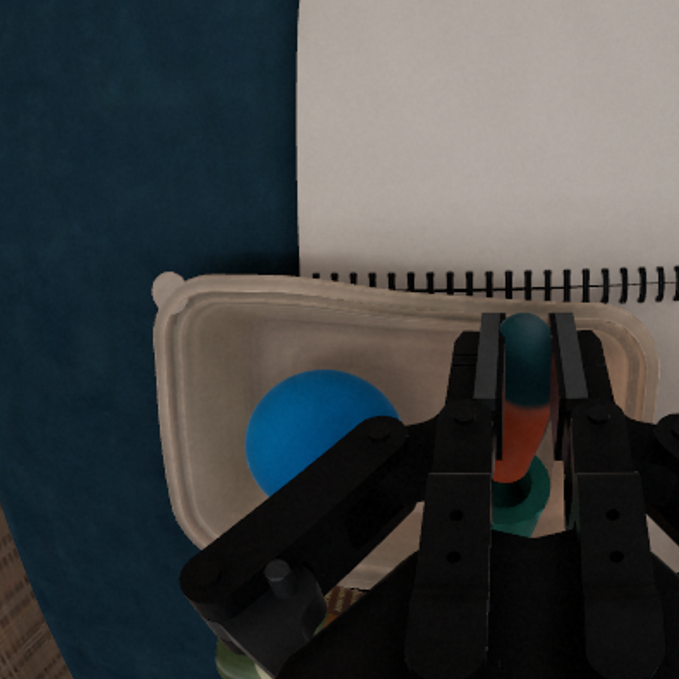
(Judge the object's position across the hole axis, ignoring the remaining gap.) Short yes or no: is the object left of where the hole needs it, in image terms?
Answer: Yes

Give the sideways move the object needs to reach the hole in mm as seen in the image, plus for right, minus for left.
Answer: +2 mm

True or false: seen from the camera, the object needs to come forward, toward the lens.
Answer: True

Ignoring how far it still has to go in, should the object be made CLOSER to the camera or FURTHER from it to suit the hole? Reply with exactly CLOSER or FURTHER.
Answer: CLOSER

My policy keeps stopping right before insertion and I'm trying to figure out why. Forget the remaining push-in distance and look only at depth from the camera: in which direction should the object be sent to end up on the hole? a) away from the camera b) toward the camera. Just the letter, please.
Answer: b

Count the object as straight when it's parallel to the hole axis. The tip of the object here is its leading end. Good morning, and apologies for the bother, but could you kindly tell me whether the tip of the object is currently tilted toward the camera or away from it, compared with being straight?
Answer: Toward

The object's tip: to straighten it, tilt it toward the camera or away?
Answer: Away, by 4°.

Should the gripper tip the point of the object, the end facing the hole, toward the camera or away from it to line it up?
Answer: Away from it
